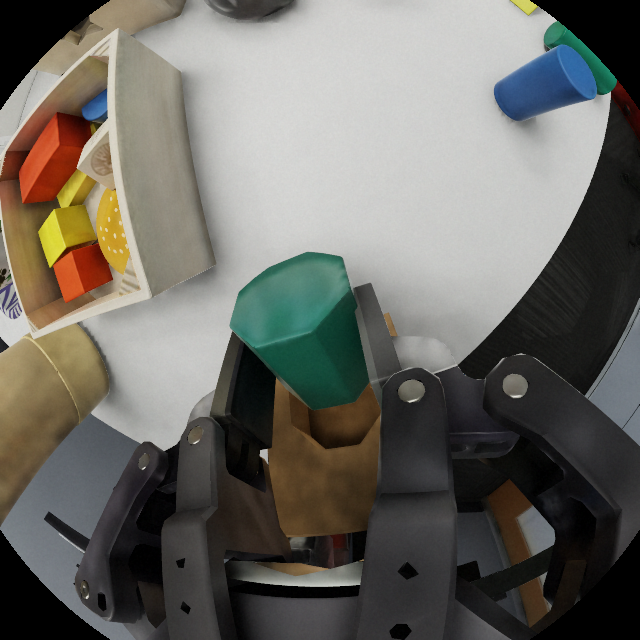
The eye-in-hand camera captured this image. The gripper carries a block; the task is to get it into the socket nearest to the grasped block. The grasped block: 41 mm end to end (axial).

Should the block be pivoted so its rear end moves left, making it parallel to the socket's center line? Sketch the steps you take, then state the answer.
Leading end at (328, 365)
30 mm back along its center line: (297, 315)
If it were straight, that would be at (300, 322)
The difference has a component of 4.4 px left
At about 3.01 px/mm, that's 4.4 / 3.01 = 1.5 mm
Its rear end leans asin(1.5 / 30) = 3° that way, so its leading end points right
Answer: no

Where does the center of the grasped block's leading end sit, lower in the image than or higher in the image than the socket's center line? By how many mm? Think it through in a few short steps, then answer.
Leading end at (328, 365), socket at (331, 402)
Gap along the axis ≈ 11.9 mm
Pushed straight in, it lands at (336, 377)
Its miss has a component of 23.7 px up in the image
Scale that way ≈ 2.14 px/mm
Offset = 23.7 / 2.14 = 11.1 mm
Answer: higher, 11.1 mm

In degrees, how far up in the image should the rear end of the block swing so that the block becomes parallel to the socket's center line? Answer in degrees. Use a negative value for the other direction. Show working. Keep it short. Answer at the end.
Leading end at (328, 365)
30 mm back along its center line: (297, 315)
If it were straight, that would be at (300, 322)
The difference has a component of 9.0 px up in the image
At about 2.52 px/mm, that's 9.0 / 2.52 = 3.6 mm
Its rear end leans asin(3.6 / 30) = 7° that way, so its leading end points down in the image
Answer: -7
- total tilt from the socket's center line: 7 degrees
